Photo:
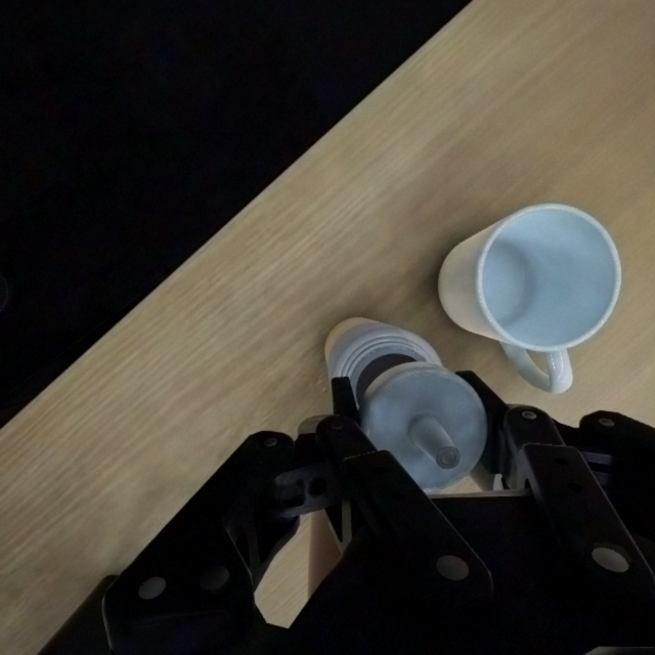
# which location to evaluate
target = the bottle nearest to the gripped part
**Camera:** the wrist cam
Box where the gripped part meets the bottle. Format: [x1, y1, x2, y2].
[310, 290, 500, 480]
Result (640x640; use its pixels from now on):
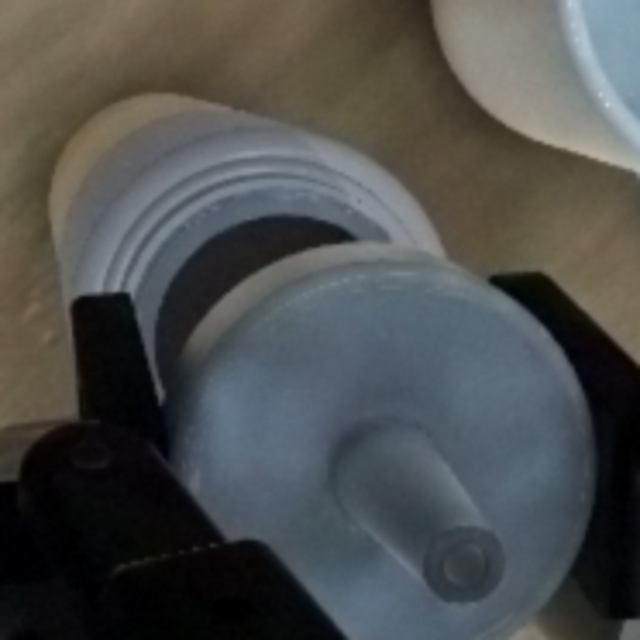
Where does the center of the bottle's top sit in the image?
(284, 344)
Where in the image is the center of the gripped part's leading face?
(359, 442)
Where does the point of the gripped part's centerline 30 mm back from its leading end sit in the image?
(451, 548)
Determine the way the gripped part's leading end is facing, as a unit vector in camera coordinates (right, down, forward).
[-0.03, -0.06, 1.00]
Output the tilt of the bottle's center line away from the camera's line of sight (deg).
16°
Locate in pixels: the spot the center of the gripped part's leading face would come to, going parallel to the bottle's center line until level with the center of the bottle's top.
(309, 384)
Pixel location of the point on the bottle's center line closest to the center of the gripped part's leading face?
(330, 396)
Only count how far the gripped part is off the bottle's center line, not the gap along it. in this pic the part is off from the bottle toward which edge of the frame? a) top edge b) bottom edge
b
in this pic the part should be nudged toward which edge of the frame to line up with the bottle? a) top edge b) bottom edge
a
